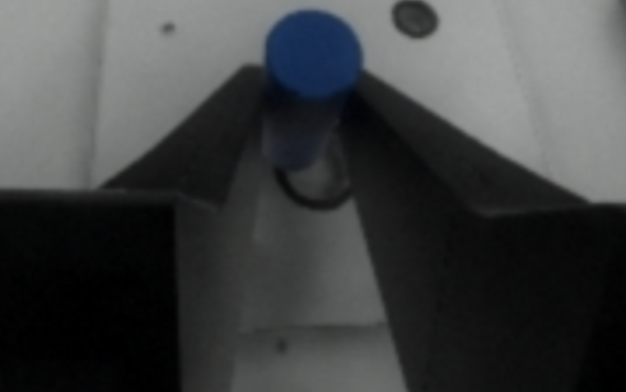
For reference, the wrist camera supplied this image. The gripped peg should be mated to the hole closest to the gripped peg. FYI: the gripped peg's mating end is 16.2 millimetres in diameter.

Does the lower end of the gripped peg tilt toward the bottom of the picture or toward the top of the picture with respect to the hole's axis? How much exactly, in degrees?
Down, 1°
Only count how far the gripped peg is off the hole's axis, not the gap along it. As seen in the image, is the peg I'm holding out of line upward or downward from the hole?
upward
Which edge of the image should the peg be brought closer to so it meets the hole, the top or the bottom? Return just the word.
bottom
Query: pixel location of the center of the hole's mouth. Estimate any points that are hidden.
x=318, y=162
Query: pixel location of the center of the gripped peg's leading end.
x=291, y=137
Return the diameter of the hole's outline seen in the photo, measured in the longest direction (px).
75 px
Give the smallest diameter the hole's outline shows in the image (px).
69 px
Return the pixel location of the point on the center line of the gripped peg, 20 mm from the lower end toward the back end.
x=298, y=110
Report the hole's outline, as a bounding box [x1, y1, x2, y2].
[282, 127, 353, 200]
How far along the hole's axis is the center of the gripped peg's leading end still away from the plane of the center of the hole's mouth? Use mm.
Unclear when looking along the axis: roughly 0 to 6 mm. A side view would help.
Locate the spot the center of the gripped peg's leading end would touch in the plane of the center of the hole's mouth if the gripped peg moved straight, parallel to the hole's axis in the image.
x=290, y=141
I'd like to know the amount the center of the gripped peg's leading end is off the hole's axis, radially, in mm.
8.2 mm
